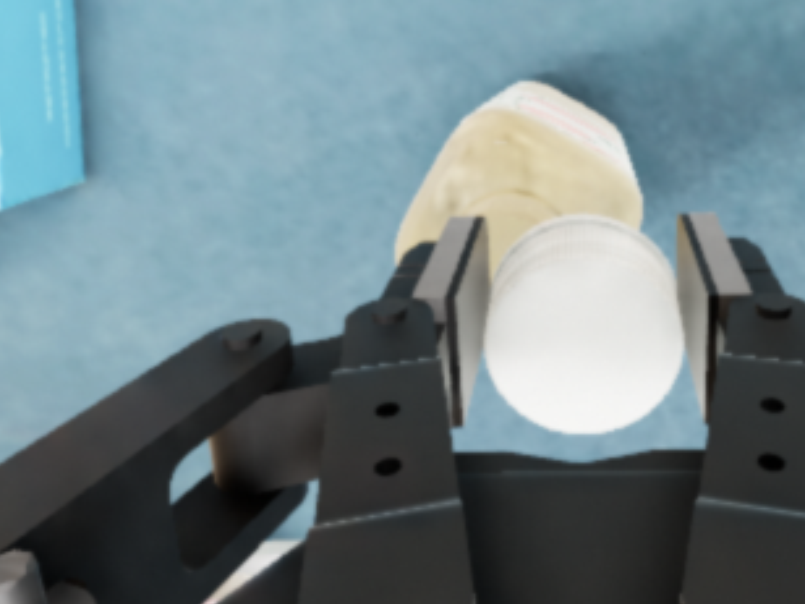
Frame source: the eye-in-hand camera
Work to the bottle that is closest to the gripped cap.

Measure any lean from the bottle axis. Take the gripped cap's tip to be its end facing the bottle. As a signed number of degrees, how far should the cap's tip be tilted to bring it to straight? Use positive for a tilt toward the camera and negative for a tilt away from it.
-8°
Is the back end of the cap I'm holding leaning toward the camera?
No.
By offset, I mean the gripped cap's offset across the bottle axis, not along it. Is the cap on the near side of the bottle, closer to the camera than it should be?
Yes
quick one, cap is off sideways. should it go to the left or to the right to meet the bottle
to the left
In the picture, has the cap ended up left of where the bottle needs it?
No
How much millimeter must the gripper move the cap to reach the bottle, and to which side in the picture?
18 mm to the left
